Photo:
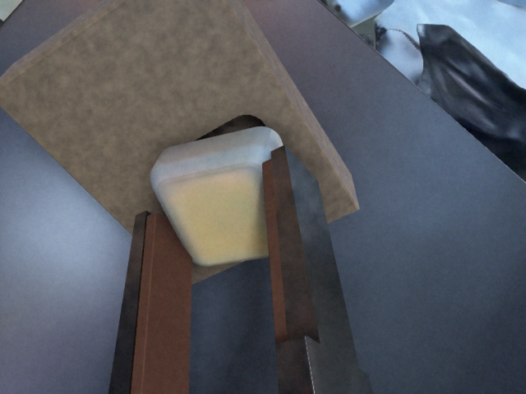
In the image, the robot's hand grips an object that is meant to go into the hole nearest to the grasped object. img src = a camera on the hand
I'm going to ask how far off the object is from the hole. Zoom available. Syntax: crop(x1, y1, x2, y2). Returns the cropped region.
crop(70, 70, 360, 360)
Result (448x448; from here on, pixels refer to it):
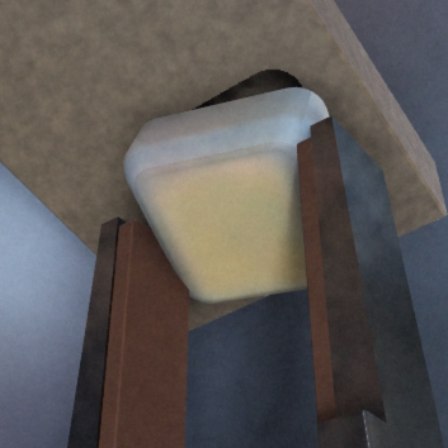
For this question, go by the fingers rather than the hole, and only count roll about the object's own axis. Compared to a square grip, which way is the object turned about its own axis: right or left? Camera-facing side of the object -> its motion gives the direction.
right
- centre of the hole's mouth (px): [252, 179]
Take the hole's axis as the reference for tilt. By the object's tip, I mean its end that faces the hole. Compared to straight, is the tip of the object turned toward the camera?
No
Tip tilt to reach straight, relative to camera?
2° toward the camera.
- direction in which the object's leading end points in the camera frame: [0.14, -0.57, 0.81]
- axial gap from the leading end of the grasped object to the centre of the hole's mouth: 3.7 mm
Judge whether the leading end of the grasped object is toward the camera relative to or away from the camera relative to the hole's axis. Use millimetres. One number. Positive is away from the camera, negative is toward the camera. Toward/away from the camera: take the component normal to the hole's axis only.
-1.8
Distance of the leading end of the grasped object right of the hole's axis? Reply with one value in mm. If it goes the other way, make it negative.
0.5
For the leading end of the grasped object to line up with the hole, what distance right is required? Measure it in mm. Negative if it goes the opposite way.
-0.5
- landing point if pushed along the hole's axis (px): [255, 171]
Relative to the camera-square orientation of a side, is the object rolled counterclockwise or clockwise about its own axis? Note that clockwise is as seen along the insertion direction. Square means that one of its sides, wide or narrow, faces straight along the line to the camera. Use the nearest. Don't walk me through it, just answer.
counterclockwise
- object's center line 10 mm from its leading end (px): [243, 217]
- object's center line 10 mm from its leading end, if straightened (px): [252, 220]
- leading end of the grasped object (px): [255, 184]
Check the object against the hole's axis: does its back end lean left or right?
left
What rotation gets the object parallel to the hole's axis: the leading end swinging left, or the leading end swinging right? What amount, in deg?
left, 8°
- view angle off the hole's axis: 36°
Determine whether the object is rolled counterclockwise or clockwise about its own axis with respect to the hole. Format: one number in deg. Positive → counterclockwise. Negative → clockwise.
-14
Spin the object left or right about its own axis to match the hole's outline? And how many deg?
left, 14°
